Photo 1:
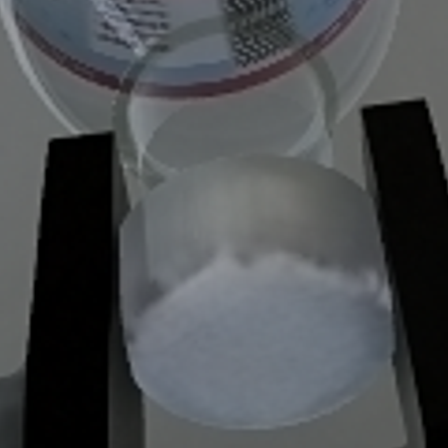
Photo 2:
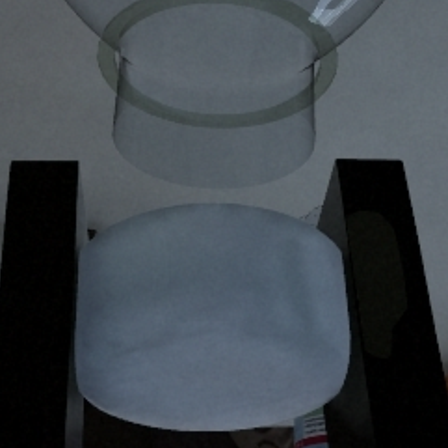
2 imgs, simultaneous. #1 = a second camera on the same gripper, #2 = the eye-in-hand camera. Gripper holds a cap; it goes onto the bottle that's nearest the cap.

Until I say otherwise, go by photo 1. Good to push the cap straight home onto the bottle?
Not yet. Swing the cap's back end 3.7° right and 7.1° to the near side, pivoting on its leading end. Move the cap 2.0 mm to the far side. Then guide it straight on.
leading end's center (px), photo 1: [251, 249]
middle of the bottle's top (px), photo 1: [236, 170]
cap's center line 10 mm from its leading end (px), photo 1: [259, 333]
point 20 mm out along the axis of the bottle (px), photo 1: [261, 301]
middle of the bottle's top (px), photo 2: [213, 142]
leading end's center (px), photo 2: [207, 276]
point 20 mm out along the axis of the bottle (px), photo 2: [205, 317]
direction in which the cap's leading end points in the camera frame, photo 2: [-0.01, -0.77, 0.64]
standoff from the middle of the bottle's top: 14.8 mm
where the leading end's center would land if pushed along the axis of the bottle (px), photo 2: [213, 151]
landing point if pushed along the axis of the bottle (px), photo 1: [233, 156]
